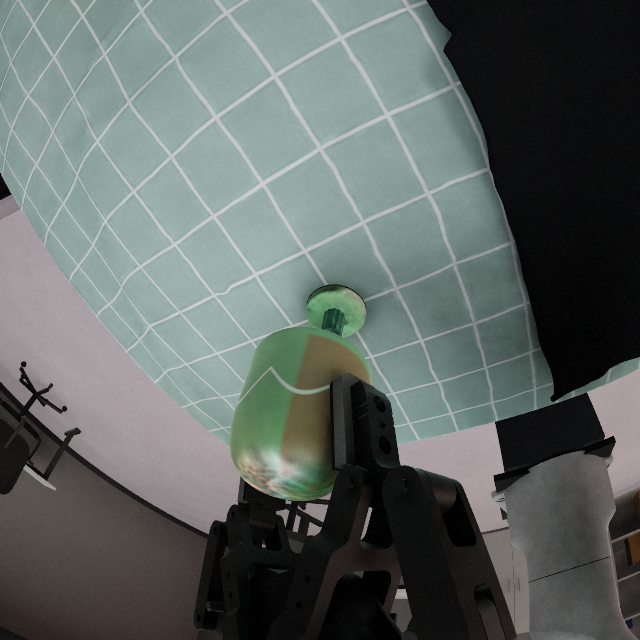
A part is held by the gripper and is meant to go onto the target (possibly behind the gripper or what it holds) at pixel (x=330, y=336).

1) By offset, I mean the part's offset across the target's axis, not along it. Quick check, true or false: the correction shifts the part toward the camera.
False
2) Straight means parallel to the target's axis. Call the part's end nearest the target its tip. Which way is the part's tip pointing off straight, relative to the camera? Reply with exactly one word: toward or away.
away
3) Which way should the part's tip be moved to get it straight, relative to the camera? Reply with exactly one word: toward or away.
toward
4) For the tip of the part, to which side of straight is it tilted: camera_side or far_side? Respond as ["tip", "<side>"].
["tip", "far_side"]
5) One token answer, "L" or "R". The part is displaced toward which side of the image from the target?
L
